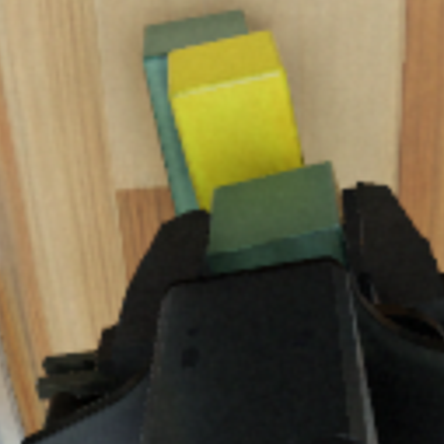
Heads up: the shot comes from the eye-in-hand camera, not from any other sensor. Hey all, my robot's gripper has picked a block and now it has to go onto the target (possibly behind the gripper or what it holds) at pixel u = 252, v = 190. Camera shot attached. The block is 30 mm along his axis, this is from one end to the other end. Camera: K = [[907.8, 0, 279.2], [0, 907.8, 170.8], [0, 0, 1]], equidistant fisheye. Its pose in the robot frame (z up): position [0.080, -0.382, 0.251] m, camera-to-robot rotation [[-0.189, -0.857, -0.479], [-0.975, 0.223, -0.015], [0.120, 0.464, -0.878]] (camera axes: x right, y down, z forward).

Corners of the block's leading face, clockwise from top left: (210,186), (331,157), (357,260), (244,285)
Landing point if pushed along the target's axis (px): (282,207)
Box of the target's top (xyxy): [166, 66, 327, 298]
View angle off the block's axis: 31 deg
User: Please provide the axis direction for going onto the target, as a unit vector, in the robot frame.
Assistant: [0.00, 0.00, -1.00]
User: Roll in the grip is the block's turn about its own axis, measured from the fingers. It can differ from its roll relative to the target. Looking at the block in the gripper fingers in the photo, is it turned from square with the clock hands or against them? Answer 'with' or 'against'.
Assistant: against
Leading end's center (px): (286,224)
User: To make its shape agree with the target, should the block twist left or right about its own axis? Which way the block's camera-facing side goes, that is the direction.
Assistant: Right
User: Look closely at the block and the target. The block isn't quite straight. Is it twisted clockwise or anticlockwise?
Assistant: anticlockwise
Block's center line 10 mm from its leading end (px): (287,246)
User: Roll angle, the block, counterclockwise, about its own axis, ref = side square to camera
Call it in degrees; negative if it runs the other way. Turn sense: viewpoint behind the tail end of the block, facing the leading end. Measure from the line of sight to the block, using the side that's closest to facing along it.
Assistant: +13
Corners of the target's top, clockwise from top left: (166,93), (285,66), (327,274), (223,298)
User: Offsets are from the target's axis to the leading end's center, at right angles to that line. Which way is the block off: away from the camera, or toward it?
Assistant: away
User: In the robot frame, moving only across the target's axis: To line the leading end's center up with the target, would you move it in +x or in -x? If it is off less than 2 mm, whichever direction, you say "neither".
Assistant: +x
